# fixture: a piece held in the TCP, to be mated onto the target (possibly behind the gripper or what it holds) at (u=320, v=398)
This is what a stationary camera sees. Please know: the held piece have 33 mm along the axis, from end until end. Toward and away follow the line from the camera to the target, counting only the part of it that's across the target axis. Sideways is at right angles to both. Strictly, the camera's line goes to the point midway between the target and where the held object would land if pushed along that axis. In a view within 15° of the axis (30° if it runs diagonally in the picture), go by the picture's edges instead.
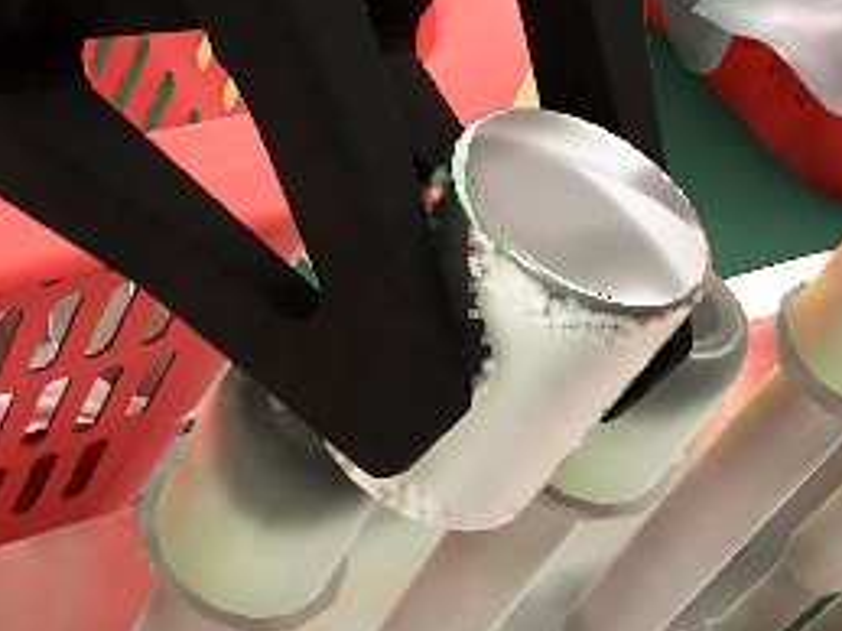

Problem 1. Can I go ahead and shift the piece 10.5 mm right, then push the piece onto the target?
No. That move goes the wrong way. Swing the piece's upper end 4 degrees left and 5 degrees toward the camera, pivoting on its lower end. Move the piece 10.5 mm left. Then push it straight on.
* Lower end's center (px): (426, 424)
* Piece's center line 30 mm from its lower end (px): (575, 219)
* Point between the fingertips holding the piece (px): (540, 416)
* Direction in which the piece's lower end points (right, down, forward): [-0.34, 0.64, 0.69]
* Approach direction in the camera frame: [-0.24, 0.62, 0.74]
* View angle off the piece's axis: 48 degrees
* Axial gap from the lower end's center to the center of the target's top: 4.0 mm
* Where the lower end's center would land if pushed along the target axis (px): (412, 447)
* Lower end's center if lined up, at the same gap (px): (332, 375)
